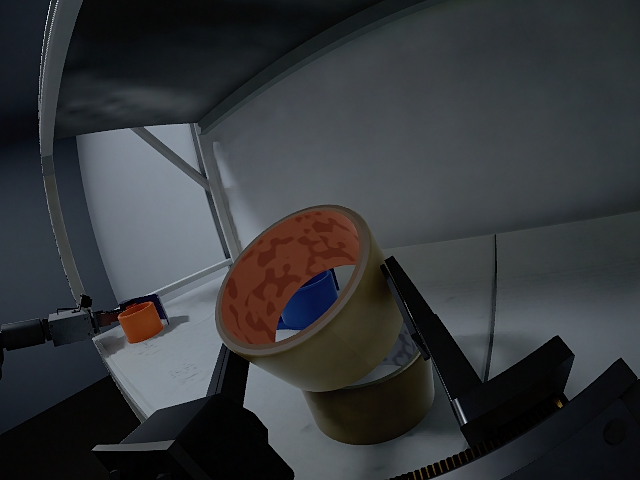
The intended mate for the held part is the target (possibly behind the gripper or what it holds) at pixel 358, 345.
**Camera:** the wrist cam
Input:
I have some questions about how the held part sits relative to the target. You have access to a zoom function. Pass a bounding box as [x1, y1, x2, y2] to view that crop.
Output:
[180, 170, 480, 470]
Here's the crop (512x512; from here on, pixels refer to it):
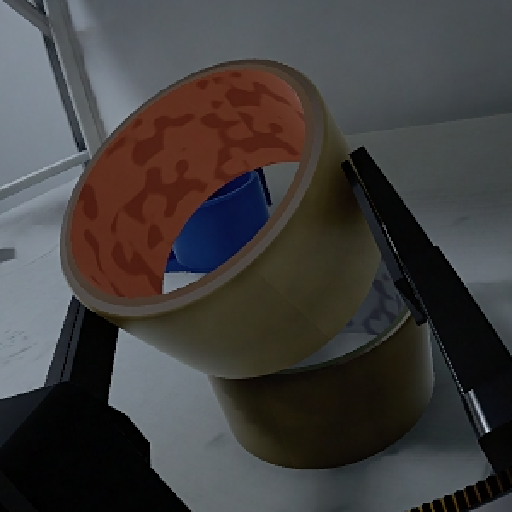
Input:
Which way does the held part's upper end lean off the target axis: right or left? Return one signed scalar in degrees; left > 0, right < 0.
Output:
17
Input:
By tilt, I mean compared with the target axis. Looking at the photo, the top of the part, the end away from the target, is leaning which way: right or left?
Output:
left
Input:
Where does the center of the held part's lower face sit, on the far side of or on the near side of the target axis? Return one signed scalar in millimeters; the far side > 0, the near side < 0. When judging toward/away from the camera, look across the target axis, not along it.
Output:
-4
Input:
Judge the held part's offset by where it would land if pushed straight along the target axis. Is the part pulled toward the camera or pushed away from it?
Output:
pulled
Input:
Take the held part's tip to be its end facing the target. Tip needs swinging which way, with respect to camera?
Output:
Toward the camera.
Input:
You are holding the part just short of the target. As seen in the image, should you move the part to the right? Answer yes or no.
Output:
Yes
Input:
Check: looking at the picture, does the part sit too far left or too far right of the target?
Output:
Too far left
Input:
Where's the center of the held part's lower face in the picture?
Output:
(256, 252)
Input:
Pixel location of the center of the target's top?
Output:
(304, 298)
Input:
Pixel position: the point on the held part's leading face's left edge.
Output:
(151, 302)
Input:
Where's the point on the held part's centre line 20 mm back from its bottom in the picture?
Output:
(225, 221)
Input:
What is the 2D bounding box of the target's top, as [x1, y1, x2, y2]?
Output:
[191, 241, 423, 379]
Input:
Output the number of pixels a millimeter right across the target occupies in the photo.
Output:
2.8
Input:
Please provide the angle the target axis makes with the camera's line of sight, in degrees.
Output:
58 deg
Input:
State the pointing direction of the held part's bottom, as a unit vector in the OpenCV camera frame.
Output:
[0.49, 0.66, 0.57]
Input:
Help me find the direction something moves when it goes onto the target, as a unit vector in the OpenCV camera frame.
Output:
[0.27, 0.95, 0.15]
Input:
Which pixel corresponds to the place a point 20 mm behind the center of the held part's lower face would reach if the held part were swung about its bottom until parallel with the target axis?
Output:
(239, 198)
